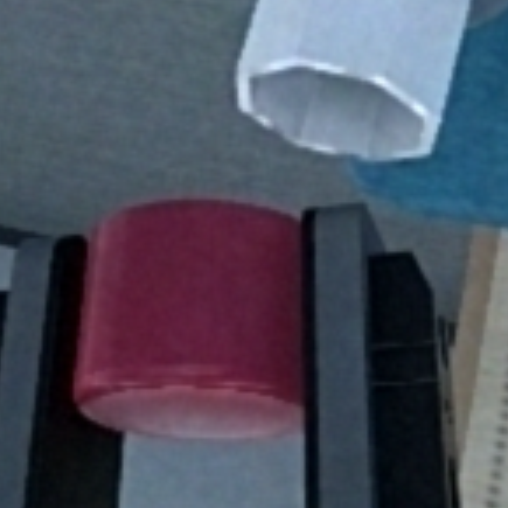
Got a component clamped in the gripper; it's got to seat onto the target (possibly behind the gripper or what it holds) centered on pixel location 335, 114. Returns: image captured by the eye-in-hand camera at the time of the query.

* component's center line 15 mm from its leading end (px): (202, 368)
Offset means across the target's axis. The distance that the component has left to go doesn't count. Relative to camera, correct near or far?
Near
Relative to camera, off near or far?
Far
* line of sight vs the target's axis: 66°
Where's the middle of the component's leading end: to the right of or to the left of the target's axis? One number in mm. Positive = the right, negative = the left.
-9.6
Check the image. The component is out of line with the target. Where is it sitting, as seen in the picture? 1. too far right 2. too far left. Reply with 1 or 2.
2
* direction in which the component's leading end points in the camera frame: [0.04, -0.91, 0.42]
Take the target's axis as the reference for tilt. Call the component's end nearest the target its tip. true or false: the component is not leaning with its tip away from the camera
false
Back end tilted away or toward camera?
toward
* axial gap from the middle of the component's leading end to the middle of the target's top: 14.3 mm
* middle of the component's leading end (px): (209, 250)
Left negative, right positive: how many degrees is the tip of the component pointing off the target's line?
-13°
